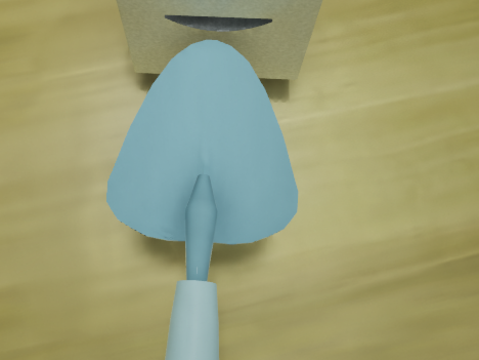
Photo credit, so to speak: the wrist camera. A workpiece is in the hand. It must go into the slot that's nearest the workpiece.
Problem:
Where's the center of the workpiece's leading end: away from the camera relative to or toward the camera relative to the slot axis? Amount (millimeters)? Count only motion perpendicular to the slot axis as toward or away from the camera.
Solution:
Away, 2.1 mm
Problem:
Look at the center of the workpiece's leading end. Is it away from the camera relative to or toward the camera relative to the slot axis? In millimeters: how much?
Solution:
Away, 2.1 mm
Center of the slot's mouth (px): (218, 24)
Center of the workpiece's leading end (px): (211, 40)
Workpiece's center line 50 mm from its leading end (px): (205, 143)
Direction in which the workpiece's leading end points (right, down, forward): [0.06, -0.91, 0.42]
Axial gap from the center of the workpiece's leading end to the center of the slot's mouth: 7.5 mm
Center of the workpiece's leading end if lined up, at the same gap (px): (217, 38)
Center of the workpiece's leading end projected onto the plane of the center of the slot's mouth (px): (212, 26)
